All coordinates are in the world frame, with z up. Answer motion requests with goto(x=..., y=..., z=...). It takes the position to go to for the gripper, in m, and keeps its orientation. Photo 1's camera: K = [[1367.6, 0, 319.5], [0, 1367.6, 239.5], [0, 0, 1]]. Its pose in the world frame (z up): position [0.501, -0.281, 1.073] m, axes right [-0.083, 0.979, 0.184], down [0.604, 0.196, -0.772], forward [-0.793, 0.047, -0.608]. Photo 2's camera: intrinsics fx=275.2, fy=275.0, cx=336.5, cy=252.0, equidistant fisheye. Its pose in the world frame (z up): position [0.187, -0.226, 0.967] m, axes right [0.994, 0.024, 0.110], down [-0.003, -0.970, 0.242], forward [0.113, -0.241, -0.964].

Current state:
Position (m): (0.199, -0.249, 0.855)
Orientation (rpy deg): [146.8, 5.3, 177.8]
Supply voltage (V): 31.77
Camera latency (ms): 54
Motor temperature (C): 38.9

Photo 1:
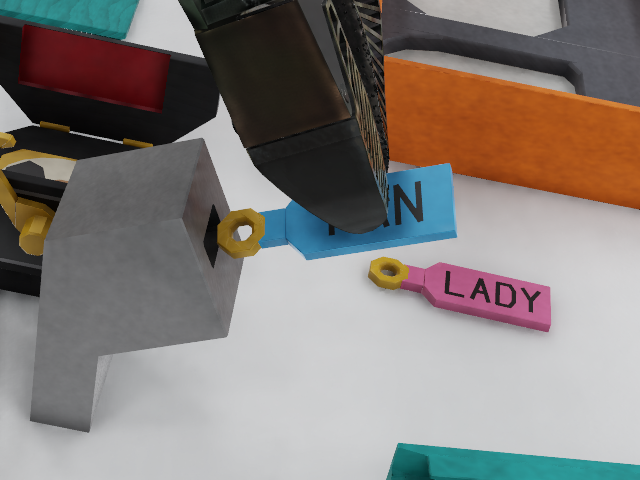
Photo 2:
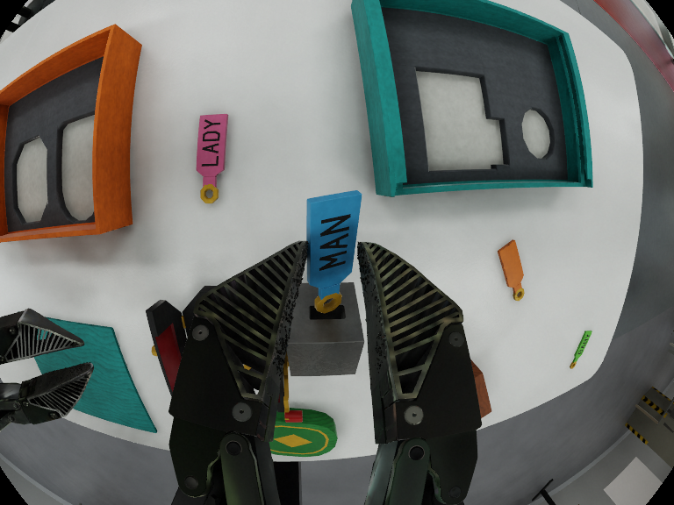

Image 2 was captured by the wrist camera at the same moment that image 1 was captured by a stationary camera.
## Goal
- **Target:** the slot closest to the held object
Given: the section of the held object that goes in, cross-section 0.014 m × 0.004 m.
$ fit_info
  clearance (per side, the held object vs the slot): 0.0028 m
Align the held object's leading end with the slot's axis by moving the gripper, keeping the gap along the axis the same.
goto(x=0.199, y=-0.249, z=0.855)
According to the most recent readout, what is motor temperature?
38.9 C
